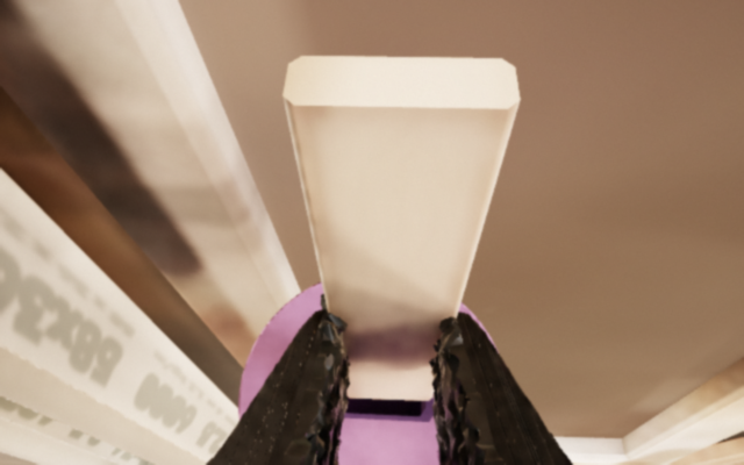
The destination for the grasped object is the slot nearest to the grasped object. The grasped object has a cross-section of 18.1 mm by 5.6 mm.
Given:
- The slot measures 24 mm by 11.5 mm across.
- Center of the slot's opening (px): (372, 388)
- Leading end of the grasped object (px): (389, 385)
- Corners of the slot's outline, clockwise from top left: (322, 361), (425, 365), (425, 416), (317, 411)
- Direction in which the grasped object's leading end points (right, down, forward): [0.02, 0.54, 0.84]
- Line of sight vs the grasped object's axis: 16.5°
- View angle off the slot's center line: 16.3°
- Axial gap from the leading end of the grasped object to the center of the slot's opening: 11.2 mm
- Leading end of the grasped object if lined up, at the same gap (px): (371, 372)
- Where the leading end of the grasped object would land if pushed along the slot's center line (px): (389, 400)
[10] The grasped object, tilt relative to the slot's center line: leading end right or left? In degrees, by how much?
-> Left, 0.9°
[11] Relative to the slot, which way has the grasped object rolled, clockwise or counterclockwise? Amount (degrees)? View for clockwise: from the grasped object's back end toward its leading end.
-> Counterclockwise, 0.8°
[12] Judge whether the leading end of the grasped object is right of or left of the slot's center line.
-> Right
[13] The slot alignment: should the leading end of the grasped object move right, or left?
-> Left
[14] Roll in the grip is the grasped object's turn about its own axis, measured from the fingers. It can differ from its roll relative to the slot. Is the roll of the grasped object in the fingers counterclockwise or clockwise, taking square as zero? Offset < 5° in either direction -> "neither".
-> neither
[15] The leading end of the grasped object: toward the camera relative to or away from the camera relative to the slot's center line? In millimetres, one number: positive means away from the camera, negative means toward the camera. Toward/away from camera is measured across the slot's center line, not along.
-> -3.0
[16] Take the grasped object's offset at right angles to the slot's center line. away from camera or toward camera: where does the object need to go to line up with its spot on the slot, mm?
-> away from camera, 3.0 mm
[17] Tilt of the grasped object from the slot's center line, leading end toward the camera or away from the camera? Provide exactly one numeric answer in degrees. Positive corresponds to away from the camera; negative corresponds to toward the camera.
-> 0.1
